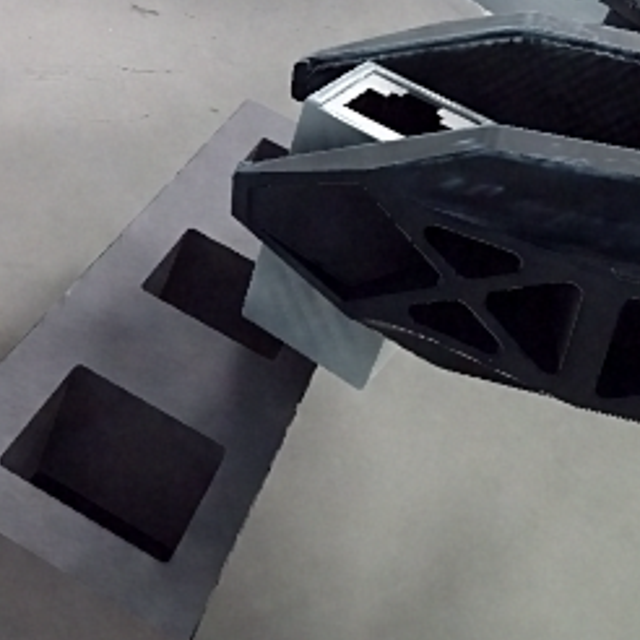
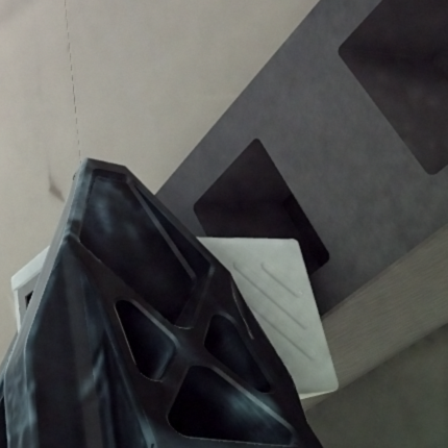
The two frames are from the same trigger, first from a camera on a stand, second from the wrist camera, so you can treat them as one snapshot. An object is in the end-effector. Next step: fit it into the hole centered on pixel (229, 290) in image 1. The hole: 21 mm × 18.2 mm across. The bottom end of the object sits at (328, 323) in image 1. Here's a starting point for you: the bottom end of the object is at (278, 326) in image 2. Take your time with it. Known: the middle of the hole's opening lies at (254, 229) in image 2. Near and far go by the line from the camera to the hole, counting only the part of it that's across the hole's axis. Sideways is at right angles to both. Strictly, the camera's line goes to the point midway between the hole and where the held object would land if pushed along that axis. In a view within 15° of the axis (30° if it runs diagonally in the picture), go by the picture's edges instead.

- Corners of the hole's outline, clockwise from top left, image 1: (189, 226), (311, 292), (274, 362), (139, 287)
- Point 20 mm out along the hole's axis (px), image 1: (279, 181)
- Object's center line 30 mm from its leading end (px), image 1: (393, 145)
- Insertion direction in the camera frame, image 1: [-0.33, 0.79, 0.52]
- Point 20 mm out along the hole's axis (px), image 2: (147, 237)
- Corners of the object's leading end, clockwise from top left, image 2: (226, 274), (300, 237), (343, 389), (257, 410)
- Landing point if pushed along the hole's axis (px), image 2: (298, 322)
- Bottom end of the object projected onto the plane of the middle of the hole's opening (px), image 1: (316, 344)

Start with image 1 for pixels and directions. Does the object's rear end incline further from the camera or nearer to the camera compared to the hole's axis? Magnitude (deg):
Nearer, 3°

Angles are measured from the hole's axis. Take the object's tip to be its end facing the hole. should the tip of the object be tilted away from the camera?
no

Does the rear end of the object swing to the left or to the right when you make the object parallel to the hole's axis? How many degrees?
Right, 7°

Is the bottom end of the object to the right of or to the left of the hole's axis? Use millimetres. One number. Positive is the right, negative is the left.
14.5

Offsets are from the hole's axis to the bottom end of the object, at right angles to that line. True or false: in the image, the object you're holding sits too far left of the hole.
False

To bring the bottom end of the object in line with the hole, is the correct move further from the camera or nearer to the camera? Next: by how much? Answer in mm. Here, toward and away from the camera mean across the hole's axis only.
Further, 1.6 mm

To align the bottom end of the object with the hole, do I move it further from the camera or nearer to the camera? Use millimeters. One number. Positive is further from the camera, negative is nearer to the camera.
1.6

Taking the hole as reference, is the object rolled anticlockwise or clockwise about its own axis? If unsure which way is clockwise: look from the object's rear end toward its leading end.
Clockwise

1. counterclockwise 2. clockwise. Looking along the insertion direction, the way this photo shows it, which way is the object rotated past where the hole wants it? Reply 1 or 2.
2
